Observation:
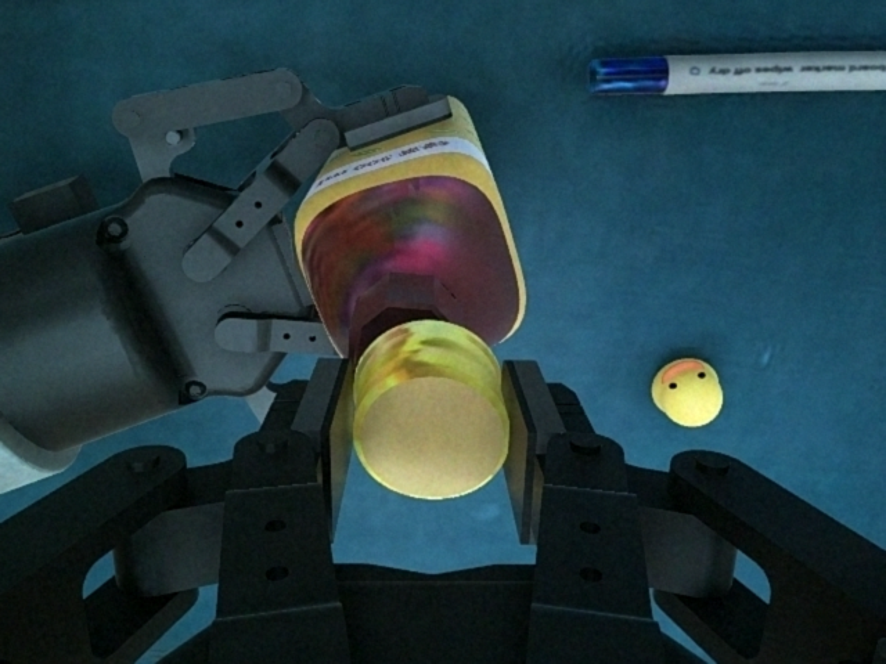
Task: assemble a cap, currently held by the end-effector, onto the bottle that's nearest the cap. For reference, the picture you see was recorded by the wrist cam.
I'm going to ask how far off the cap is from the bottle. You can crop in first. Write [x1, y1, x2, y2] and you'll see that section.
[240, 200, 550, 510]
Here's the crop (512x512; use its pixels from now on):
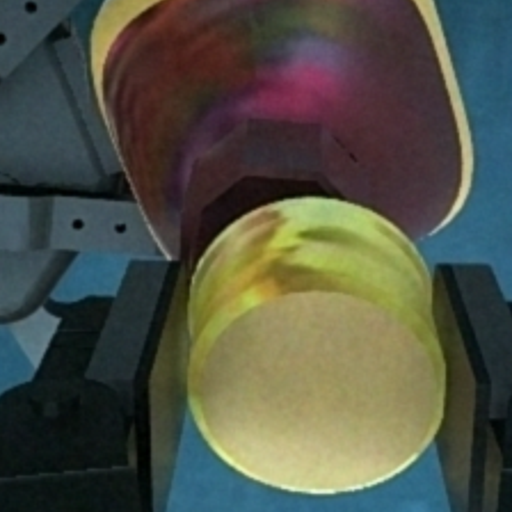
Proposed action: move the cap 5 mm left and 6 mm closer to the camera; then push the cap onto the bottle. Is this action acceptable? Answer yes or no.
Yes. It's already straight, so go ahead.
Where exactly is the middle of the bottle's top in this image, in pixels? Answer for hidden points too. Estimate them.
x=274, y=255
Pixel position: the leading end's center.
x=311, y=306
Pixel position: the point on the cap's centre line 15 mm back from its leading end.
x=313, y=362
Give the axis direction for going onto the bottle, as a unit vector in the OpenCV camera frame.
[-0.02, -0.41, 0.91]
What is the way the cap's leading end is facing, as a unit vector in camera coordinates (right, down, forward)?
[-0.03, -0.40, 0.92]
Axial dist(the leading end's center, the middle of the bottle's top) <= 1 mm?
no
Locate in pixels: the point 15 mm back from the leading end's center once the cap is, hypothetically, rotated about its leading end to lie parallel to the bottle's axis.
x=311, y=363
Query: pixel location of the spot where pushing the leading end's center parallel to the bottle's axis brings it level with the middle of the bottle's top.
x=311, y=295
